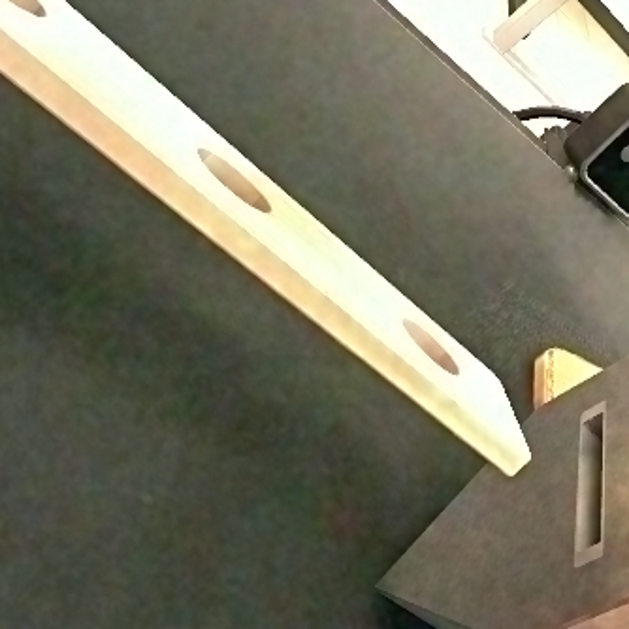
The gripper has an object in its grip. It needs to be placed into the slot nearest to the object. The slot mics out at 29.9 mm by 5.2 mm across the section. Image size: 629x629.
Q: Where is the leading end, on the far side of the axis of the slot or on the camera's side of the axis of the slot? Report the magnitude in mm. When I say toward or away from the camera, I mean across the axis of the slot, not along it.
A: 1.6 mm to the far side
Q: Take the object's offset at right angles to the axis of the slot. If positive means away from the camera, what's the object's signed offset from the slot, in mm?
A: +1.6 mm
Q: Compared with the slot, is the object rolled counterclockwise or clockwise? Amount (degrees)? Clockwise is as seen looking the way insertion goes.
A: 23° counterclockwise
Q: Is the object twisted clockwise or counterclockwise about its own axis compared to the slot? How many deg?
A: 23° counterclockwise
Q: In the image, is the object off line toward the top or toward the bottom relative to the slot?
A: Toward the bottom
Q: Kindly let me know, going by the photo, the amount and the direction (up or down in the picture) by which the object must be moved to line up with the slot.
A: Up, 2.7 mm
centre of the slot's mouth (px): (590, 477)
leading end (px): (506, 426)
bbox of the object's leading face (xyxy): [482, 378, 535, 482]
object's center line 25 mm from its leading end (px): (398, 336)
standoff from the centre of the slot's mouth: 19.0 mm
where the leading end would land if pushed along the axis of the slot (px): (577, 485)
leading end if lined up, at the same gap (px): (520, 416)
